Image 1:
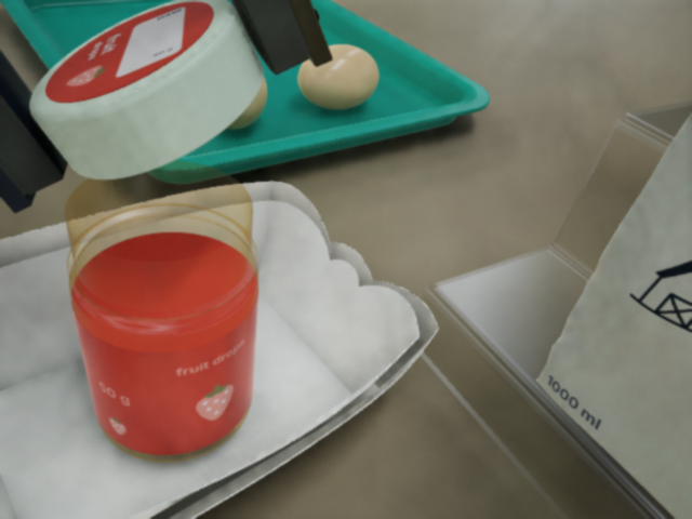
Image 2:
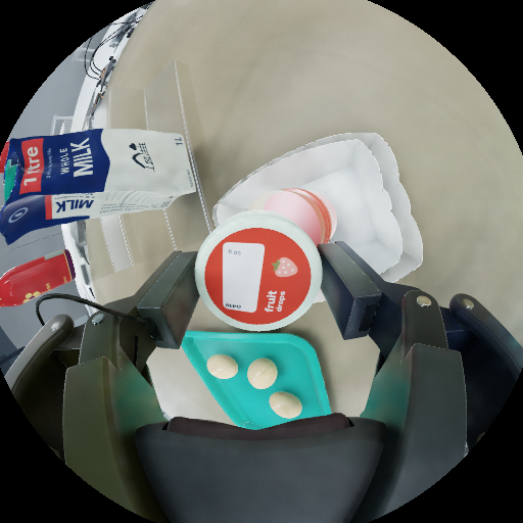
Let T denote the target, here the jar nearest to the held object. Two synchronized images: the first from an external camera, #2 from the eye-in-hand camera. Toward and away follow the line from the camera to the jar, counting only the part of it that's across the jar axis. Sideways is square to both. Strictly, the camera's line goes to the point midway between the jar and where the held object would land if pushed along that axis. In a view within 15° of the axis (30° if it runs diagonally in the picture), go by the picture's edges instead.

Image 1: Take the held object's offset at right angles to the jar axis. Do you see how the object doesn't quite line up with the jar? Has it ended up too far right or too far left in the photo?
It's ended up too far right.
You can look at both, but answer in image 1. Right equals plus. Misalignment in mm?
3.0 mm
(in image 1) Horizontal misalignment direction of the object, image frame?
right
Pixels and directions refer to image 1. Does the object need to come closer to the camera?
Yes.
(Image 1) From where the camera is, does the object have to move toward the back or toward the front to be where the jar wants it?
front
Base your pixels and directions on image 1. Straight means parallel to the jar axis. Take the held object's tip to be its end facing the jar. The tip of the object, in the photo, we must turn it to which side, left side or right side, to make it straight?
left
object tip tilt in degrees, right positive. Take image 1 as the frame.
26
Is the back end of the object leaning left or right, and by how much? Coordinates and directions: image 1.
Left, 26°
